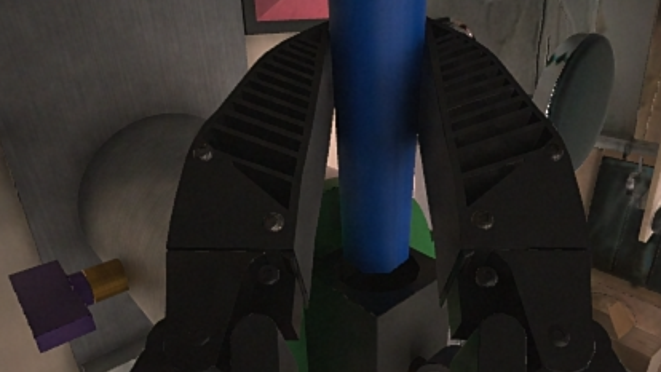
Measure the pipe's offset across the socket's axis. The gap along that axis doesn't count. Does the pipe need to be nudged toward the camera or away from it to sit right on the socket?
Toward it

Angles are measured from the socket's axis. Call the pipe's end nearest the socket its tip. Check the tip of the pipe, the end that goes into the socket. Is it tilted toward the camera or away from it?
Away from it
